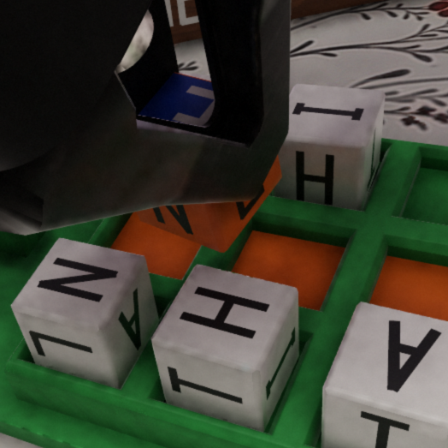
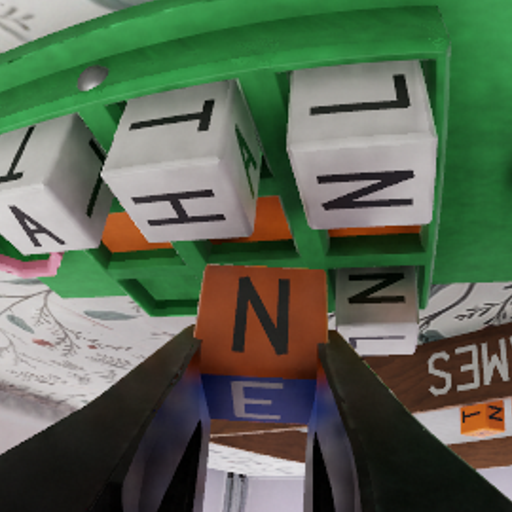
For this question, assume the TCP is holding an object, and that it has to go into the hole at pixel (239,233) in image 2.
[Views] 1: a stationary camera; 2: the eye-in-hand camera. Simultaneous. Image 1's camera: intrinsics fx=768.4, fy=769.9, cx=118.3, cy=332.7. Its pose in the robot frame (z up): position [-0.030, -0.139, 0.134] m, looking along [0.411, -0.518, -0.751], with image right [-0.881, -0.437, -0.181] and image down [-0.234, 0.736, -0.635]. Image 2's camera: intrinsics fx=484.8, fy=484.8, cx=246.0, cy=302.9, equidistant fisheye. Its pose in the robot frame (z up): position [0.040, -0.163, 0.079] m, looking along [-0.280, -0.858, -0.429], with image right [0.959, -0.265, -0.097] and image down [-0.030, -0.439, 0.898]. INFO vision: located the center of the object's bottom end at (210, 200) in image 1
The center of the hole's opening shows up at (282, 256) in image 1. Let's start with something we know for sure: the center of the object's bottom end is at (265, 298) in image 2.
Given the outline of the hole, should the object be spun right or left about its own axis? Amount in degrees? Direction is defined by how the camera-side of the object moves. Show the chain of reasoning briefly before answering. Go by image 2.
Across its leading end, its midline runs from (209, 295) to (320, 301)
Matched to the hole, that would run from (212, 303) to (320, 293)
So it's rolled about 13° right
=> left, 13°
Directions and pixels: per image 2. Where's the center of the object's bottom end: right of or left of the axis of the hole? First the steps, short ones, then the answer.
Leading end at (265, 298), hole at (239, 233)
Gap along the axis ≈ 21.5 mm
Pushed straight in, it lands at (273, 203)
Its miss has a component of 30.7 px right
Scale that way ≈ 4.73 px/mm
Offset = 30.7 / 4.73 = 6.5 mm
=> right
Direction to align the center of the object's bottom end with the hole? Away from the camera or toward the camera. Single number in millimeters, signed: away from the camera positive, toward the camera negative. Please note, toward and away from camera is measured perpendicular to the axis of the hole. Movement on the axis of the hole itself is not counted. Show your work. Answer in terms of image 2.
Image 2: leading end at (265, 298), hole at (239, 233)
Image 1: leading end at (210, 200), hole at (282, 256)
Let g be the gap along the axis, d the offset away from image 2's camera, and s the offset to the right in image 2
s ≈ 6.5 mm
In image 2 it looks 10.9 mm out along the axis: 0.83 g + 0.55 d - 0.02 s = 10.9
In image 1 it looks -12.8 mm across the axis (right is positive): 0.61 d - 0.79 s = -12.8
Solving: g = 21.6 mm, d = -12.6 mm
=> 12.6
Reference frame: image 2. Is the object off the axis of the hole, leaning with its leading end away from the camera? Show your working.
Leading end at (265, 298)
20 mm back along its center line: (258, 401)
If it were straight, that would be at (254, 407)
The difference has a component of 4.9 px toward the camera
At about 1.48 px/mm, that's 4.9 / 1.48 = 3.3 mm
Its rear end leans asin(3.3 / 20) = 9° that way, so its leading end points away from the camera
=> yes
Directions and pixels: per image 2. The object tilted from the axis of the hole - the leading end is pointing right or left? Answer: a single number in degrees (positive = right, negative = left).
-1
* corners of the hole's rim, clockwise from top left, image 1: (248, 210), (355, 229), (322, 310), (209, 284)
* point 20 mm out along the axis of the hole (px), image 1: (280, 180)
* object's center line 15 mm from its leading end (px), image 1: (192, 141)
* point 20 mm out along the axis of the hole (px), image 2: (228, 315)
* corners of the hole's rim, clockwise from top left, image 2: (170, 207), (279, 196), (300, 258), (207, 263)
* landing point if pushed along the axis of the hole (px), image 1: (220, 280)
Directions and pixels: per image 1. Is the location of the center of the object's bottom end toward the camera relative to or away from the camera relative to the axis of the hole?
toward
